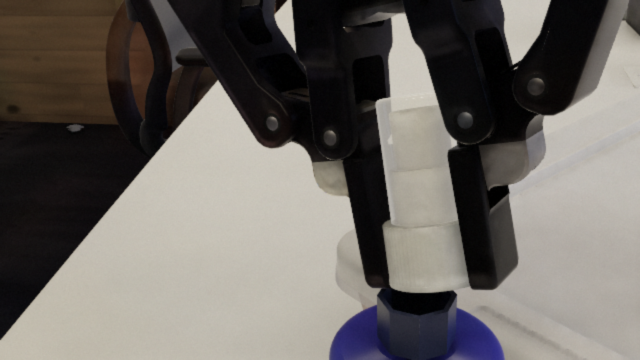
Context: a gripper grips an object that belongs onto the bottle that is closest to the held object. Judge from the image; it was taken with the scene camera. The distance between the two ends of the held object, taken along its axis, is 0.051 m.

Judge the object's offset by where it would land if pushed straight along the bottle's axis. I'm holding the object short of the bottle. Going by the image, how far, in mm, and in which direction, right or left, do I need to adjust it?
6 mm, left
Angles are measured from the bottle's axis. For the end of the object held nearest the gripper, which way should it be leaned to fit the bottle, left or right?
right
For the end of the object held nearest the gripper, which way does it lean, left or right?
left
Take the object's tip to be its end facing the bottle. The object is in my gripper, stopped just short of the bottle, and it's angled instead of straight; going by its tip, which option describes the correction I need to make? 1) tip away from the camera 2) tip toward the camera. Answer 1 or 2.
1
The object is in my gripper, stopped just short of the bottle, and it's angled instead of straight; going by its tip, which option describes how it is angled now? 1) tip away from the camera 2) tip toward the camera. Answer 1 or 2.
2
